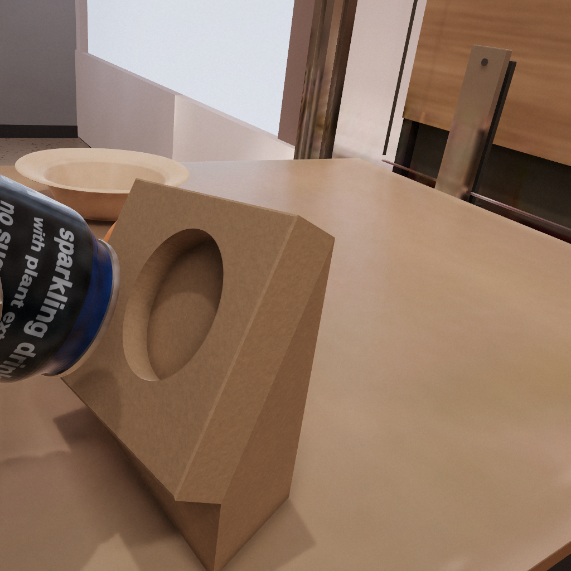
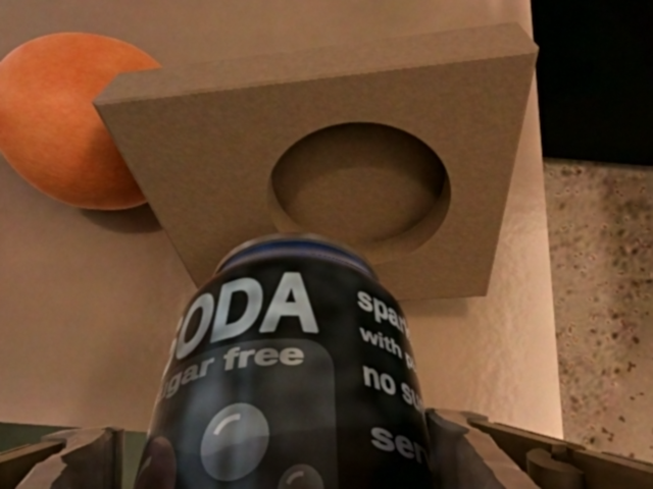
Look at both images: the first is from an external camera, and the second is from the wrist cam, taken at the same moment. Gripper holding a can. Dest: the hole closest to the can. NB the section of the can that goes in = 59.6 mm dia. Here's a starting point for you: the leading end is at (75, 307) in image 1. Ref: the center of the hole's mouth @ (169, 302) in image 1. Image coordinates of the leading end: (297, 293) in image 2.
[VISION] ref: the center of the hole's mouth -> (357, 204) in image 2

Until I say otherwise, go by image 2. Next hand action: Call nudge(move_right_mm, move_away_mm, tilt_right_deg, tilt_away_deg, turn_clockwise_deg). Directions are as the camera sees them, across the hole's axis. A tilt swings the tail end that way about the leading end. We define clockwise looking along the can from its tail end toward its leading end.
nudge(18.0, -19.3, -3, 3, 0)
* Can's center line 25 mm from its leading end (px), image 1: (12, 285)
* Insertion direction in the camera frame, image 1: [0.66, 0.32, 0.68]
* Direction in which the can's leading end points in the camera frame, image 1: [0.60, 0.33, 0.73]
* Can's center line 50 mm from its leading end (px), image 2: (290, 454)
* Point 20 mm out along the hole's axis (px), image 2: (357, 247)
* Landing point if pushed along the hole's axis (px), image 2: (303, 242)
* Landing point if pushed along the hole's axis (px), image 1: (128, 324)
